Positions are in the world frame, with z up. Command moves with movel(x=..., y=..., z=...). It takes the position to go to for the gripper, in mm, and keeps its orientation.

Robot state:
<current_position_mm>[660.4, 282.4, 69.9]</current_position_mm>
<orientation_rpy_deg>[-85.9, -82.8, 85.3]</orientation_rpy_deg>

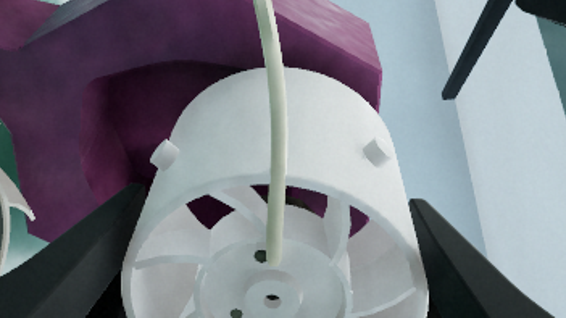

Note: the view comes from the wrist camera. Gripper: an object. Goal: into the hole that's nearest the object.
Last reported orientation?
[-85.9, -82.8, 85.3]
